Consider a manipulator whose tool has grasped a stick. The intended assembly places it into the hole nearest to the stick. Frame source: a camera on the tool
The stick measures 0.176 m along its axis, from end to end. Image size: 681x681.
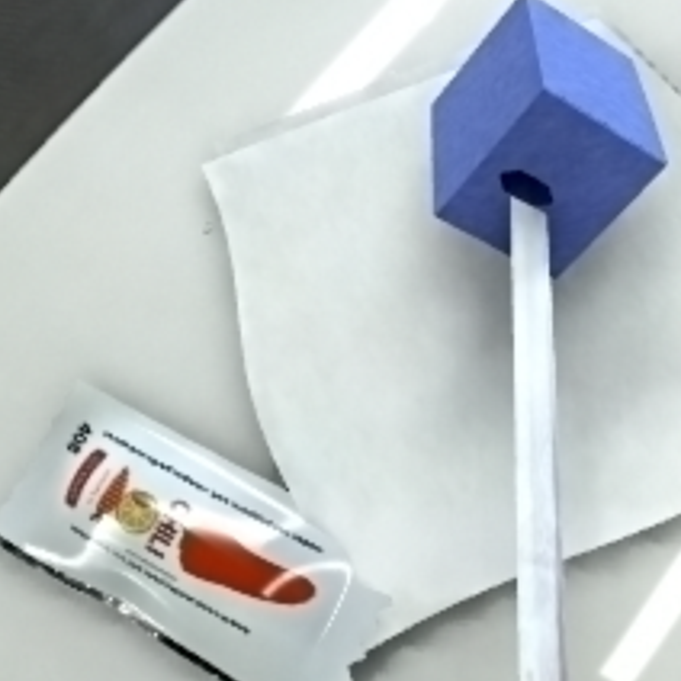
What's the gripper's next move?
Swing the stick's tail end 4° to the right and 7° nearer to the camera, pivoting on its leading end. Move the stick 2.3 mm nearer to the camera. Then push it straight in.
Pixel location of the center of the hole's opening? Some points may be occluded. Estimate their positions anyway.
(526, 188)
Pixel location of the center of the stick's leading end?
(528, 205)
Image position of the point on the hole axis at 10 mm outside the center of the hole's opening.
(531, 221)
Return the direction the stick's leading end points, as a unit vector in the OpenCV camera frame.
[0.01, -0.72, 0.70]
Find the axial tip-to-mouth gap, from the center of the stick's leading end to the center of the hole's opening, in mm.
2.3 mm
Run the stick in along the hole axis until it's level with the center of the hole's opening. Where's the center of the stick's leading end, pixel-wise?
(527, 198)
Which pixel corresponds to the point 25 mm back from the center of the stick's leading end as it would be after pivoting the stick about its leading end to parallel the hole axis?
(541, 294)
